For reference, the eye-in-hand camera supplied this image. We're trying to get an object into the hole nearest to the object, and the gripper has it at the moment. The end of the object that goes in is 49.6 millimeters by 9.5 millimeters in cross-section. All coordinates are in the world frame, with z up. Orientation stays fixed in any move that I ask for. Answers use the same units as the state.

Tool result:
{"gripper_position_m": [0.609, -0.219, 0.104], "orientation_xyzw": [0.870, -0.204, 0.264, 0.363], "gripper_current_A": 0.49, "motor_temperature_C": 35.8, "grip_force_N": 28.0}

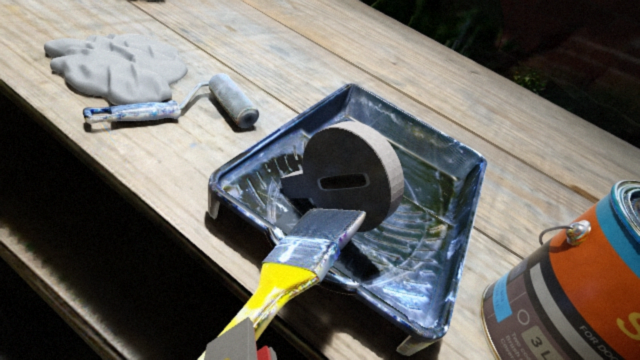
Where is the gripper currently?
[0.609, -0.219, 0.104]
